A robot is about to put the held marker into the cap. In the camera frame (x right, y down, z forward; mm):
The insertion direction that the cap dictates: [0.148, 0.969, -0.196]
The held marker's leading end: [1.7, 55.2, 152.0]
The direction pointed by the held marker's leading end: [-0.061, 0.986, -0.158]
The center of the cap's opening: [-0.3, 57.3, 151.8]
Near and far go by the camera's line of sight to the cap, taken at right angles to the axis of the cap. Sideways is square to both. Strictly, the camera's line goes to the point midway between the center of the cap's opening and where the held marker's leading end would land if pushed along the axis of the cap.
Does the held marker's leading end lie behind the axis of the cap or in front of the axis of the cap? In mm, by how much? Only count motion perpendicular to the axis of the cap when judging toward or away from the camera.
0 mm
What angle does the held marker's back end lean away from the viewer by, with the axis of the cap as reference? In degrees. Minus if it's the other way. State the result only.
-2.6
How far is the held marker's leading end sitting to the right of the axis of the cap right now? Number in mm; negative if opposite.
2
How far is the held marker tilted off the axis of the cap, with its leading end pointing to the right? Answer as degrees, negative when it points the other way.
-12.0
